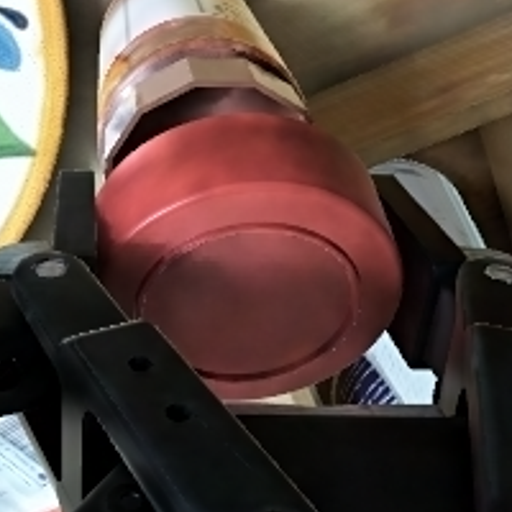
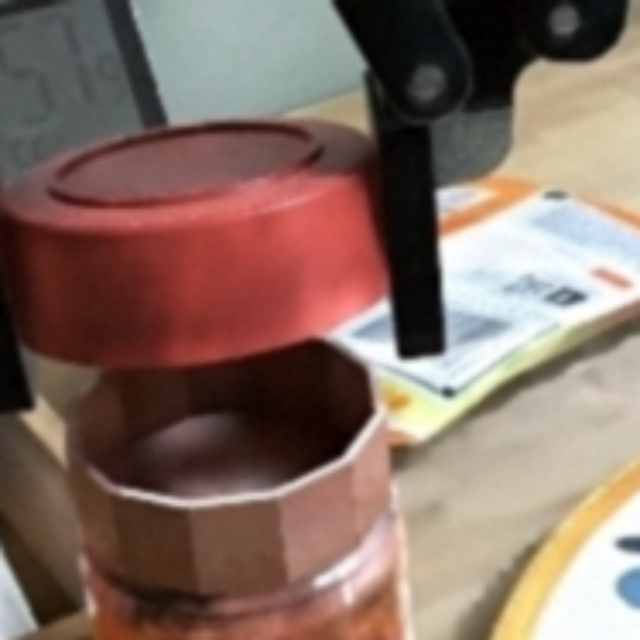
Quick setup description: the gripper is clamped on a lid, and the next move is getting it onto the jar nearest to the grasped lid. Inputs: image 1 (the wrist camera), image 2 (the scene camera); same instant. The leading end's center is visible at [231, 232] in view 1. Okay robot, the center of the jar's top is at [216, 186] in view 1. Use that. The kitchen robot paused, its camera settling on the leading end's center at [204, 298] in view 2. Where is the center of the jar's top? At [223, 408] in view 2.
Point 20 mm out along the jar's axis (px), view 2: [205, 294]

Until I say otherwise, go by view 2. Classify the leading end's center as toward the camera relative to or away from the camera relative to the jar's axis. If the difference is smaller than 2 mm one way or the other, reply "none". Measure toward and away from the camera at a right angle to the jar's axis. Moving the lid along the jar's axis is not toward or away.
none

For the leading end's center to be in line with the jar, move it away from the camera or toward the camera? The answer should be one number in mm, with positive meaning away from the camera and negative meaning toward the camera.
-0.7
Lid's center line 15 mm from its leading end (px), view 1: [243, 288]

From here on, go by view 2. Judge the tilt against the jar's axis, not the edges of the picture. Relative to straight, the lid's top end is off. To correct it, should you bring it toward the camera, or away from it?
toward
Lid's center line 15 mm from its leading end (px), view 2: [189, 198]
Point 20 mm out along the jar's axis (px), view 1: [231, 232]
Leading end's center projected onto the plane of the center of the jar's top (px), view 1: [217, 189]
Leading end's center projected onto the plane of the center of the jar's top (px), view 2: [221, 406]
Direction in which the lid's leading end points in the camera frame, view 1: [0.00, -0.59, 0.81]

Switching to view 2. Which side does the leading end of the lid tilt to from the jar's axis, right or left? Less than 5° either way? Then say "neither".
neither
